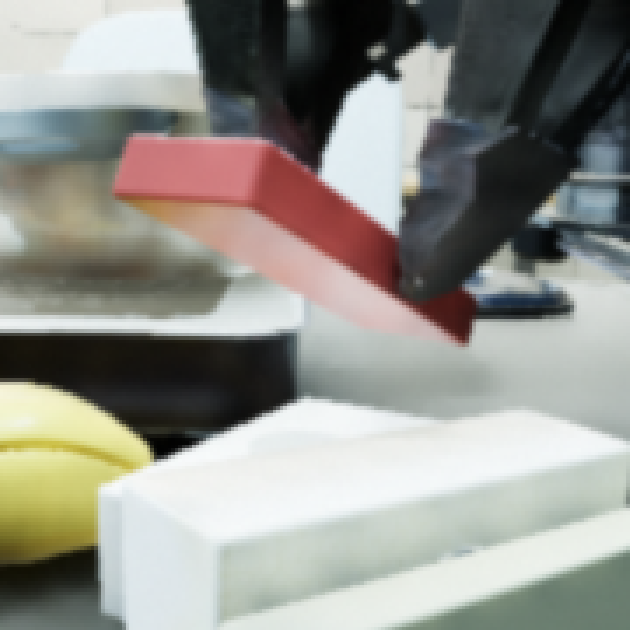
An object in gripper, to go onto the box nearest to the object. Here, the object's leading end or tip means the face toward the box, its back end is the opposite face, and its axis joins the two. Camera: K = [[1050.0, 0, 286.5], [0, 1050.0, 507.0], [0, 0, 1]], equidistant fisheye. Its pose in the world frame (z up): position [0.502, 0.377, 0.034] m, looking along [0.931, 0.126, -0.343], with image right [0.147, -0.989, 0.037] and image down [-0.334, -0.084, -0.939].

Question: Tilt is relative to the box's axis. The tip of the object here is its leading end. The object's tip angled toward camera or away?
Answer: toward
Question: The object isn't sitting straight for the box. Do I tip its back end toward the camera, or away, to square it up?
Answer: Toward
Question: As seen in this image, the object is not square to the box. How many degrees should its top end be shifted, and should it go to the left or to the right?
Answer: 12 degrees, to the left
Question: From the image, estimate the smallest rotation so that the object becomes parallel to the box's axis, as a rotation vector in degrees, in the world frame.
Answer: [-10, -19, 0]
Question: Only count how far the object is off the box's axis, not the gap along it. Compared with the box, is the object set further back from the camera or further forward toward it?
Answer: Further forward
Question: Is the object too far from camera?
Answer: No
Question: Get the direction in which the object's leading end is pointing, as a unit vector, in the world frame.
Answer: [-0.33, 0.18, -0.93]
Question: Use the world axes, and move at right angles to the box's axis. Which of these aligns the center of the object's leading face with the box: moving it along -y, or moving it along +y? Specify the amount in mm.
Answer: +y, 1 mm
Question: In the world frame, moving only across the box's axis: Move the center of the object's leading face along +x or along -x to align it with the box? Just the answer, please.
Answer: +x
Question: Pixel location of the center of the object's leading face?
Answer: (315, 279)
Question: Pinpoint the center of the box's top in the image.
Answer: (304, 445)
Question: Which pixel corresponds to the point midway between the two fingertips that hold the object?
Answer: (329, 286)
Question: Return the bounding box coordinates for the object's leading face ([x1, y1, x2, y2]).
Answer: [106, 194, 470, 347]
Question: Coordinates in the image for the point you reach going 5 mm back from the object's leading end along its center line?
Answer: (323, 250)
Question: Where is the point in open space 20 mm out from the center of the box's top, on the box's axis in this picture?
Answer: (309, 330)
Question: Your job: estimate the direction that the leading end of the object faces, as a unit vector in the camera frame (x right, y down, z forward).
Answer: [-0.26, 0.97, 0.04]
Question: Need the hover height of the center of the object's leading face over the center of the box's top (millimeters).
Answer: 29 mm
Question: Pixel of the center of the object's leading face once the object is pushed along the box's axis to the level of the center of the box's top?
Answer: (307, 451)
